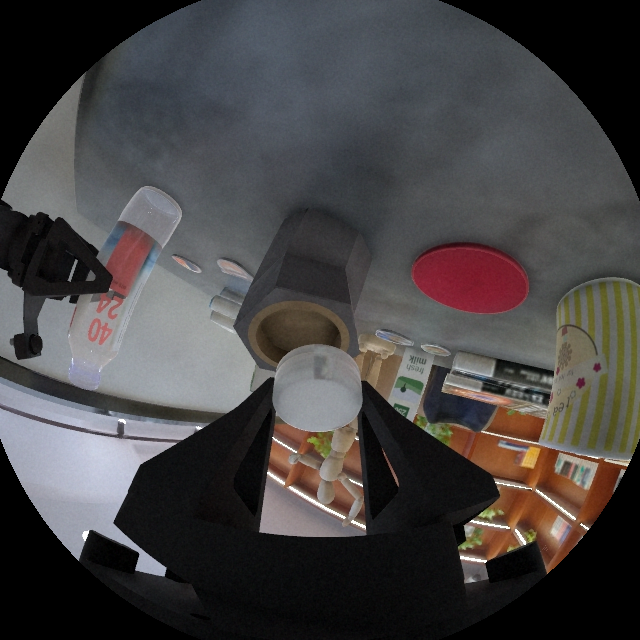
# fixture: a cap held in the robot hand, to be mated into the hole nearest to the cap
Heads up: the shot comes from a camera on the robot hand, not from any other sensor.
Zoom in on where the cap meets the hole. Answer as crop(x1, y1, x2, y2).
crop(180, 280, 400, 500)
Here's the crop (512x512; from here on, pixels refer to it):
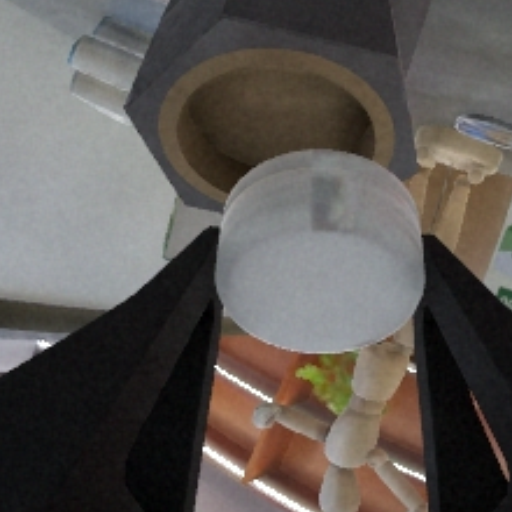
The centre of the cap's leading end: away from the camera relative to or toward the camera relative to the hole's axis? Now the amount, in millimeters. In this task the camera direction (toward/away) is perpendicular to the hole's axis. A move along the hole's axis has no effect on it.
Away, 6 mm
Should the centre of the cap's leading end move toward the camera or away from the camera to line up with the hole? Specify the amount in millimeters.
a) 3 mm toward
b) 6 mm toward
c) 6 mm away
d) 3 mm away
b
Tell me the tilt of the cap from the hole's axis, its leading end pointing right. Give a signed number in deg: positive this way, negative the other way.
+1
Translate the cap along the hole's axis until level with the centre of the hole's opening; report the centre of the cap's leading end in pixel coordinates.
x=321, y=165
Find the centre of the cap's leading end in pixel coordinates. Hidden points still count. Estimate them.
x=320, y=227
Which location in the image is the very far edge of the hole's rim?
x=274, y=205
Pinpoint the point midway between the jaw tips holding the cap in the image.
x=320, y=254
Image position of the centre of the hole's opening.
x=275, y=144
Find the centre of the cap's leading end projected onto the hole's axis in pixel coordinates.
x=269, y=207
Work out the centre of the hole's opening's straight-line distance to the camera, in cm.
12.5 cm
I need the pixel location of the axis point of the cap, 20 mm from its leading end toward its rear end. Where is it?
x=319, y=296
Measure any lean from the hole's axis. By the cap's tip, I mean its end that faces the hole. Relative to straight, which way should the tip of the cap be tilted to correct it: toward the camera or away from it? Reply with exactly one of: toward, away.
toward
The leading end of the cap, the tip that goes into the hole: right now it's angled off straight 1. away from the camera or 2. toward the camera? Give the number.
1
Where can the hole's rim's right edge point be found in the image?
x=375, y=150
